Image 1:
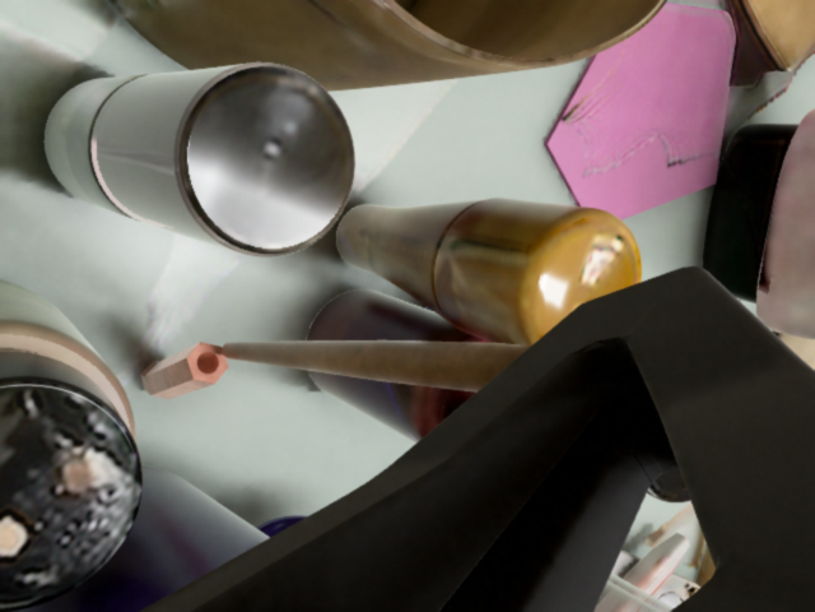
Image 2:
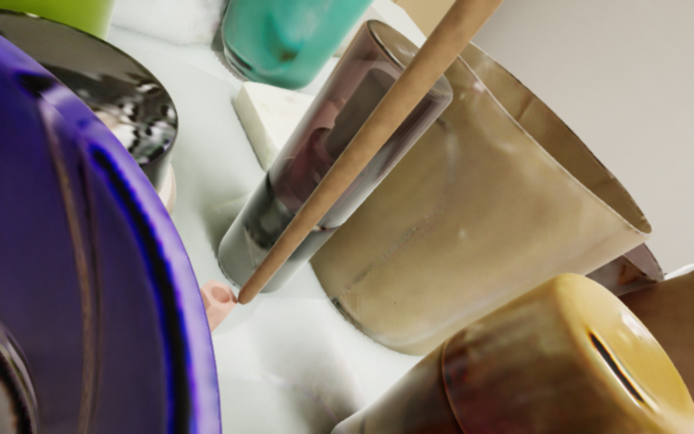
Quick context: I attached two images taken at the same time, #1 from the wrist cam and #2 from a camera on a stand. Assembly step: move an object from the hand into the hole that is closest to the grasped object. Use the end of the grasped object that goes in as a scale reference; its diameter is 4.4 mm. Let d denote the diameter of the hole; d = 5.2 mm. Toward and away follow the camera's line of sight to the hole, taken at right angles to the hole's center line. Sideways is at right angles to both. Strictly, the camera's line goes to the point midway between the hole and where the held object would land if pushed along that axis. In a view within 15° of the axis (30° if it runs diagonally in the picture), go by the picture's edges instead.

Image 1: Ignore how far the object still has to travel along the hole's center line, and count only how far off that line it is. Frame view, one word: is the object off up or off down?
up
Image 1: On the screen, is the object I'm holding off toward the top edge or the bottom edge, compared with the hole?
top
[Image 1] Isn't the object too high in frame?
Yes
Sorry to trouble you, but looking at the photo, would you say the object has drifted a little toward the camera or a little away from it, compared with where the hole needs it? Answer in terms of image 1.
away
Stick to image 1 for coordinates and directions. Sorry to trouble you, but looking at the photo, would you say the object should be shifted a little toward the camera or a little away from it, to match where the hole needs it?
toward
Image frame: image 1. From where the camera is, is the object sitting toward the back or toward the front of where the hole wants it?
back
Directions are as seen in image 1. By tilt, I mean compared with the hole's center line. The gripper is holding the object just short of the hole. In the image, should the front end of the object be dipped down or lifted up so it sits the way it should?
down
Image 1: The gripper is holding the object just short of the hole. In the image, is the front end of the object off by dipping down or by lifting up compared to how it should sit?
up
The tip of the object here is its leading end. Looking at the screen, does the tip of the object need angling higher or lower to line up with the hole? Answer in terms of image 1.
Lower
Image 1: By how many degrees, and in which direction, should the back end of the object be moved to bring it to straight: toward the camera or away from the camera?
4°, away from the camera
